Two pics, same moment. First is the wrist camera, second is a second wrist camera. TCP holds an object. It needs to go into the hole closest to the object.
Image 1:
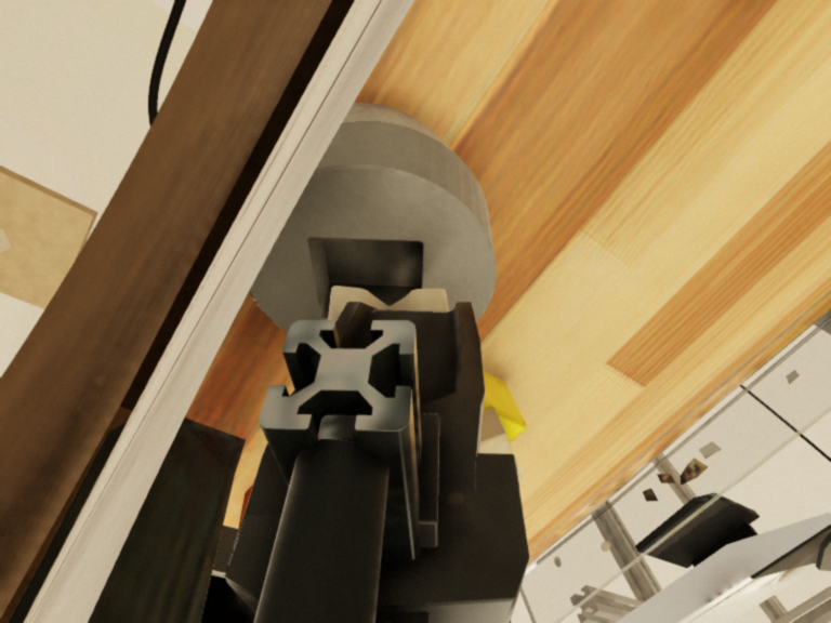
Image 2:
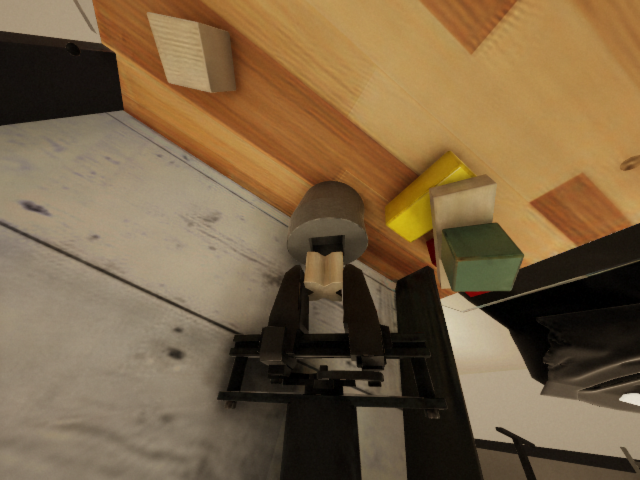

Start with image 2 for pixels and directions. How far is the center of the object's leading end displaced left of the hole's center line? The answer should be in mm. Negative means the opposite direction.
2.8
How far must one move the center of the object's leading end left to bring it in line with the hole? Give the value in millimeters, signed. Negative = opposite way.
-2.8
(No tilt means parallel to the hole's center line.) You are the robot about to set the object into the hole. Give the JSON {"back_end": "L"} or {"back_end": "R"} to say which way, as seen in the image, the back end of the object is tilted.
{"back_end": "L"}
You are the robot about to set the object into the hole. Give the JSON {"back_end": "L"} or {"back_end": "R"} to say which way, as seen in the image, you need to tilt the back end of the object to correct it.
{"back_end": "R"}
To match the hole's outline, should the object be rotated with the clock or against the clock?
against
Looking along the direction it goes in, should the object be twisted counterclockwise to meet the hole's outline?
Yes.
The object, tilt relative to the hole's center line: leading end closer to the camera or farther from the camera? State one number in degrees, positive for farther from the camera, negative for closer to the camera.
5
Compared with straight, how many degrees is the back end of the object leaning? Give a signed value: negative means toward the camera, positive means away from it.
-5°
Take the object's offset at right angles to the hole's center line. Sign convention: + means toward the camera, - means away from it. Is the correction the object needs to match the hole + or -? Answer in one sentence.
The correction is -.
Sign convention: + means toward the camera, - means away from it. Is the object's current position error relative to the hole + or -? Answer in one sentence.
The error is +.
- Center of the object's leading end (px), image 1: (387, 327)
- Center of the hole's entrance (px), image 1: (368, 282)
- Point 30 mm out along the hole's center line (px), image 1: (355, 374)
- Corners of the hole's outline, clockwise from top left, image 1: (307, 237), (425, 241), (421, 321), (320, 318)
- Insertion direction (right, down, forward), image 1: [0.02, -0.71, 0.70]
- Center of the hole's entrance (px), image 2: (327, 247)
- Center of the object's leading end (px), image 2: (324, 262)
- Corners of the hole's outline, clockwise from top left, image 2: (308, 237), (345, 234), (344, 256), (312, 258)
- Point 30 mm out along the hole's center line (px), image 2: (329, 280)
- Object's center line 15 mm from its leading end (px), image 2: (324, 279)
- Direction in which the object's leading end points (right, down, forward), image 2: [0.04, -0.71, 0.70]
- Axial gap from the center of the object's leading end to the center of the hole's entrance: 18.2 mm
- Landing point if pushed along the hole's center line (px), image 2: (323, 243)
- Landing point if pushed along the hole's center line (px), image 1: (392, 275)
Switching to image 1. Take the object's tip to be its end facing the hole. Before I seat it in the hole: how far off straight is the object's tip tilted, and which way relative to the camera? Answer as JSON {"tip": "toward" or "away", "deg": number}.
{"tip": "away", "deg": 4}
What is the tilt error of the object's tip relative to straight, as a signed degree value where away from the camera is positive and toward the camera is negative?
+4°
